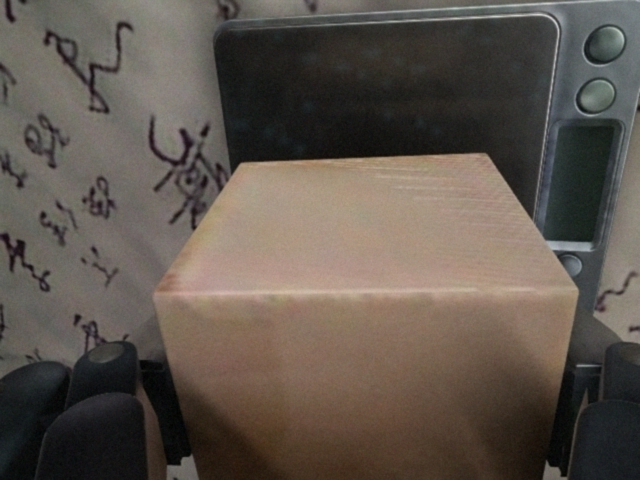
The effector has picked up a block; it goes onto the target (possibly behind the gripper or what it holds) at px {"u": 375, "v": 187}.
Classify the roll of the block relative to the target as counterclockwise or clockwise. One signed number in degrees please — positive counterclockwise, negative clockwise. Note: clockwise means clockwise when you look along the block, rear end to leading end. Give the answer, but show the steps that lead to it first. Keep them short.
Across its leading end, its midline runs from [254, 265] to [478, 261]
Matched to the target, that would run from [254, 264] to [478, 261]
So it's rolled about 0°
So: 0

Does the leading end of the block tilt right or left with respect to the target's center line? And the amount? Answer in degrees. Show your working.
Leading end at [363, 263]
50 mm back along its center line: [362, 401]
If it were straight, that would be at [323, 395]
The difference has a component of 38.8 px right
At about 5.57 px/mm, that's 38.8 / 5.57 = 7.0 mm
Its rear end leans asin(7.0 / 50) = 8° that way, so its leading end points left
So: left, 8°

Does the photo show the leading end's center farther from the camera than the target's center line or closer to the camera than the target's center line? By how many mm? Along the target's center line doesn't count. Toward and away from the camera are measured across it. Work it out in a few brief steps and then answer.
Leading end at [363, 263], target at [375, 187]
Gap along the axis ≈ 37.8 mm
Pushed straight on, it lands at [380, 208]
Its miss has a component of 18.2 px farther from the camera
Scale that way ≈ 2.82 px/mm
Offset = 18.2 / 2.82 = 6.5 mm
So: farther, 6.5 mm

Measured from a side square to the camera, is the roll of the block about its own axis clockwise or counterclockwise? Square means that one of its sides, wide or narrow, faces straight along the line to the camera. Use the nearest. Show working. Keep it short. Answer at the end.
Across its leading end, its midline runs from [254, 265] to [478, 261]
Square to the camera, that would run from [253, 261] to [478, 264]
So it's rolled about 2° counterclockwise
So: counterclockwise

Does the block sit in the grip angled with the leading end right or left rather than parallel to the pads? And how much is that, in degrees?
0°

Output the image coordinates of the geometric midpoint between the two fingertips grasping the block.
[364, 298]

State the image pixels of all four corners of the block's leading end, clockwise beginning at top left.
[239, 161], [487, 151], [470, 350], [266, 350]

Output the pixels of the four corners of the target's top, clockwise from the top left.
[208, 28], [565, 8], [521, 327], [249, 306]

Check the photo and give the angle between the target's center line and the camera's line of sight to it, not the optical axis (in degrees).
22°

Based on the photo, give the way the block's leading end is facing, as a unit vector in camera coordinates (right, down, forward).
[0.08, -0.46, 0.88]
